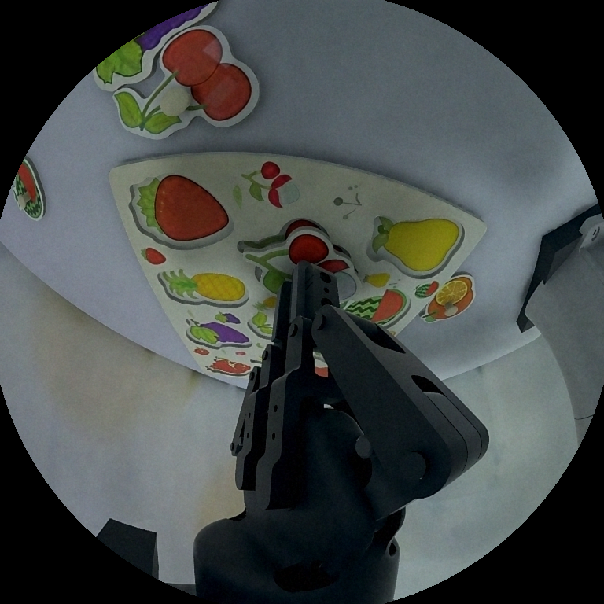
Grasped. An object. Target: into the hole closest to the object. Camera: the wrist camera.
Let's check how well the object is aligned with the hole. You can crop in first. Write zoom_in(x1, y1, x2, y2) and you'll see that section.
zoom_in(210, 130, 450, 370)
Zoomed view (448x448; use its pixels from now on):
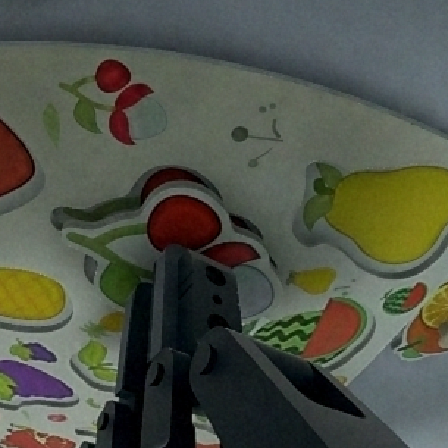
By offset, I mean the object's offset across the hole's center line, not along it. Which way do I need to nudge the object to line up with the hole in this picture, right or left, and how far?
Left, 2 mm
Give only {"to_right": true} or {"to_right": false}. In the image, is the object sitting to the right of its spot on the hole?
{"to_right": true}
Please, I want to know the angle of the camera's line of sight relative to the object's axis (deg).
46°
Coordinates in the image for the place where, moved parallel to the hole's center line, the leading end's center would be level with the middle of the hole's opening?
(179, 265)
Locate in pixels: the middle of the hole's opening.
(171, 258)
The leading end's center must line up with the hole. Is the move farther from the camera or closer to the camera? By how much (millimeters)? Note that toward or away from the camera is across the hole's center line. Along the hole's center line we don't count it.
closer, 3 mm
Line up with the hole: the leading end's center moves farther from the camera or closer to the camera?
closer
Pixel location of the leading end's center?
(179, 268)
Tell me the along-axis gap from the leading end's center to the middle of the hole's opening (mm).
1 mm
